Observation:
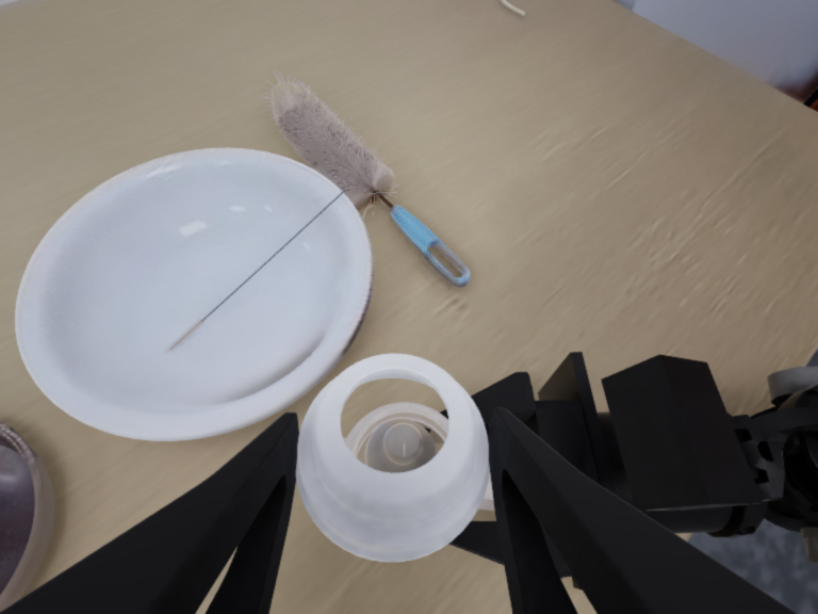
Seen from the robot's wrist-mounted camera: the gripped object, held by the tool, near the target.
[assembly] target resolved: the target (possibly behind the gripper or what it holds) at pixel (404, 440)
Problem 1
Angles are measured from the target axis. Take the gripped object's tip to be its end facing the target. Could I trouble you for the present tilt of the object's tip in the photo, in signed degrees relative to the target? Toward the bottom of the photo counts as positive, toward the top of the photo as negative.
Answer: +10°
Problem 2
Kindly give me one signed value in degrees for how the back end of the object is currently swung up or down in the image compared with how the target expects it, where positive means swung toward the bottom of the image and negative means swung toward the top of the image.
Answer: -10°
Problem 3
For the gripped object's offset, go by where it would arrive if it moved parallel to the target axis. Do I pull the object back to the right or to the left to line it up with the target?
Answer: right
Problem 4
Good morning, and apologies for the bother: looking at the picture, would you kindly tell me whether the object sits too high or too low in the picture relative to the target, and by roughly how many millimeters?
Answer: Too low, by 6 mm
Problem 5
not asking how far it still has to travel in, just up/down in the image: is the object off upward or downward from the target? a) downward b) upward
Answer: a
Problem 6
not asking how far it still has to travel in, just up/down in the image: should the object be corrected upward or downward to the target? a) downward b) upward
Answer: b
